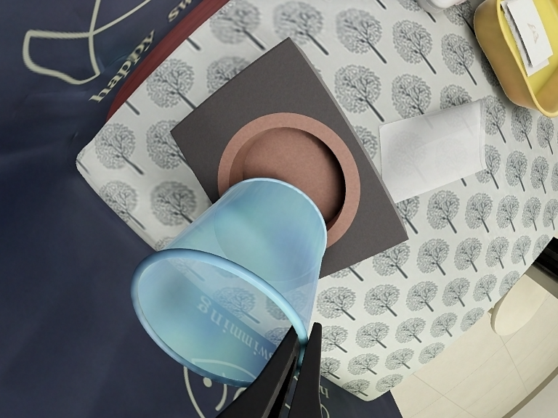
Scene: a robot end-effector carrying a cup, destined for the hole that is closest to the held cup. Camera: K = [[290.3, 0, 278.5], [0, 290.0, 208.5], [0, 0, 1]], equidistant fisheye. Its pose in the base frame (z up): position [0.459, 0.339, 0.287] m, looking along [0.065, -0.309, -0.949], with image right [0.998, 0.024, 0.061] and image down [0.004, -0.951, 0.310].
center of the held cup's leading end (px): (267, 233)
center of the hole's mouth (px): (284, 188)
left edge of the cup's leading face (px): (214, 228)
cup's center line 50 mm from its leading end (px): (244, 274)
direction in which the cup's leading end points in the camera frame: [0.24, -0.40, 0.88]
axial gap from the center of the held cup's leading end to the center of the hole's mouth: 11.3 mm
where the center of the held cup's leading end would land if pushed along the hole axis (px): (272, 228)
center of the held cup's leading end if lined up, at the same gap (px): (279, 192)
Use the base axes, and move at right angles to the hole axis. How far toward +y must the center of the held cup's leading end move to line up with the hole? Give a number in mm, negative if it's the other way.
31.3
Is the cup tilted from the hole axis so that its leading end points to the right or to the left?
left
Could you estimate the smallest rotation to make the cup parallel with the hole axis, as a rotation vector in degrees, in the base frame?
[-6, -3, -2]
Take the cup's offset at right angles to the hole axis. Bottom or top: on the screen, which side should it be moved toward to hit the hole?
top
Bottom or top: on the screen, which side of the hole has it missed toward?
bottom
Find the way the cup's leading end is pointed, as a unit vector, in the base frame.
[0.30, 0.12, -0.95]
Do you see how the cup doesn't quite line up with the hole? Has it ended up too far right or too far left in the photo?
It's ended up too far left.
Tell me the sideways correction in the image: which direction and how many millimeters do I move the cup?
Right, 8.7 mm
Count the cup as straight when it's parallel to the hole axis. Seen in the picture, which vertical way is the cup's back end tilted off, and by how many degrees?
Down, 6.8°
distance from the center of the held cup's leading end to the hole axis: 32.3 mm
